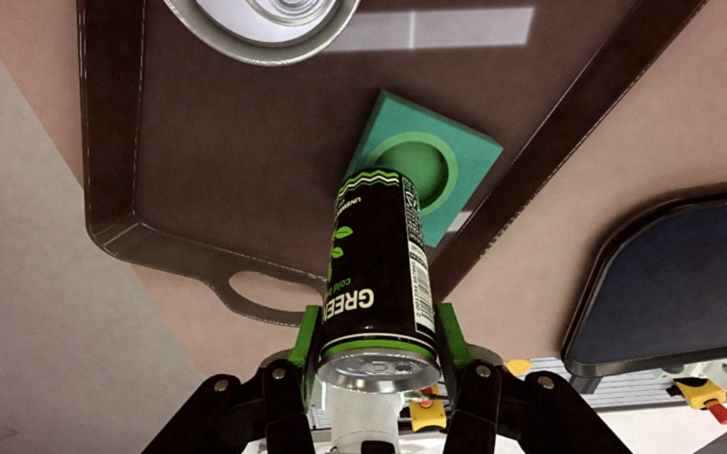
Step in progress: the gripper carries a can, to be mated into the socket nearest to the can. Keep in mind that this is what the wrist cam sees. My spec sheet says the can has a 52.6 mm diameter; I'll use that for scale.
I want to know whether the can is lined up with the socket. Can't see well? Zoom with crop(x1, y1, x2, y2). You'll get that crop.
crop(130, 20, 510, 400)
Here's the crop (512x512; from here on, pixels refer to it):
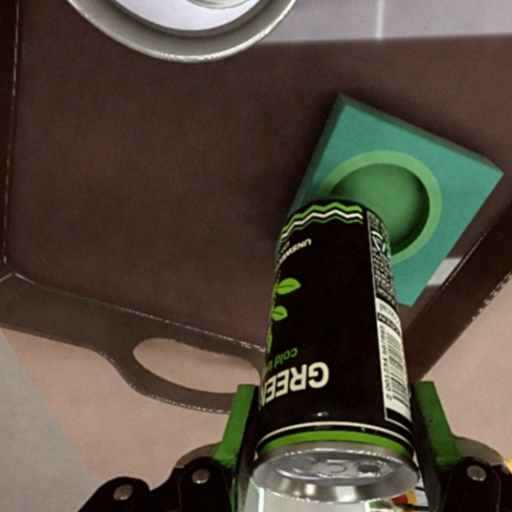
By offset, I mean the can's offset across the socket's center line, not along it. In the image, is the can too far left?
Yes
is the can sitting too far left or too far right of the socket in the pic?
too far left
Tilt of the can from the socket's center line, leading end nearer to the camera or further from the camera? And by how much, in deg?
10° nearer
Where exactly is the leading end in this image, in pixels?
(333, 229)
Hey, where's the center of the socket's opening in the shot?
(376, 215)
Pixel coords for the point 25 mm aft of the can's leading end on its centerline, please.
(334, 265)
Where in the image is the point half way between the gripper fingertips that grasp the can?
(333, 402)
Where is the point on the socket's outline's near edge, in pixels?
(363, 166)
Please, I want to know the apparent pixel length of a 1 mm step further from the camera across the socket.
1.7
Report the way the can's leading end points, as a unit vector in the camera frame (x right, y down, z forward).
[0.03, -0.74, 0.67]
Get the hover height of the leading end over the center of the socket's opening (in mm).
5
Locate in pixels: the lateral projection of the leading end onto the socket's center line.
(378, 219)
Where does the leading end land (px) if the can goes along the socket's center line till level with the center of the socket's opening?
(333, 225)
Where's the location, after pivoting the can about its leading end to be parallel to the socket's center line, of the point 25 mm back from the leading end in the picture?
(339, 256)
